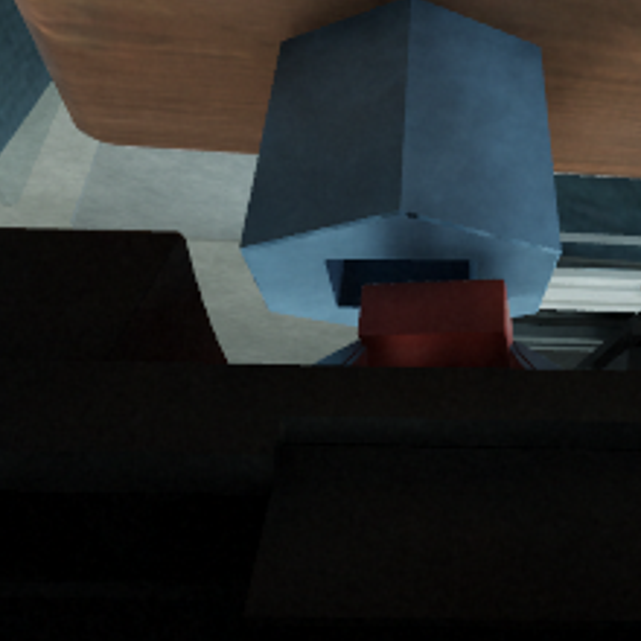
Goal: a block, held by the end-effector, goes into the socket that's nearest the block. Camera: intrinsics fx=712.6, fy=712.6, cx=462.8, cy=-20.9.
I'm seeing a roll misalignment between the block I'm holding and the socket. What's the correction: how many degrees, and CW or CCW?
9° CW
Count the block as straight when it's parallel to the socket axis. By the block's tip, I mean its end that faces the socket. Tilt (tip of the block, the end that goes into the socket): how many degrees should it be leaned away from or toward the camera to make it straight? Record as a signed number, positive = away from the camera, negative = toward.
-3°
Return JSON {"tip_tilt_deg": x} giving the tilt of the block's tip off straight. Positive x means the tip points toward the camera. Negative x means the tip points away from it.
{"tip_tilt_deg": -3}
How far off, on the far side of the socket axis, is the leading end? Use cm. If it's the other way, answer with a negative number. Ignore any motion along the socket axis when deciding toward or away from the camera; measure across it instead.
-0.21
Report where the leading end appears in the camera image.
[441, 305]
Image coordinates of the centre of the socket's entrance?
[403, 285]
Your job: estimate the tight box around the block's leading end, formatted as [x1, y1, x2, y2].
[361, 277, 512, 330]
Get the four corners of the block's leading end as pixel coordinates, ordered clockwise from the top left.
[361, 282], [504, 277], [512, 326], [386, 330]
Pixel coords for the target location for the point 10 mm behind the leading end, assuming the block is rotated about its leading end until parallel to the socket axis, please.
[440, 357]
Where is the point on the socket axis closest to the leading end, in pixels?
[402, 308]
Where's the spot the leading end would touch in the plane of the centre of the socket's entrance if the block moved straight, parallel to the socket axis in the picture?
[441, 282]
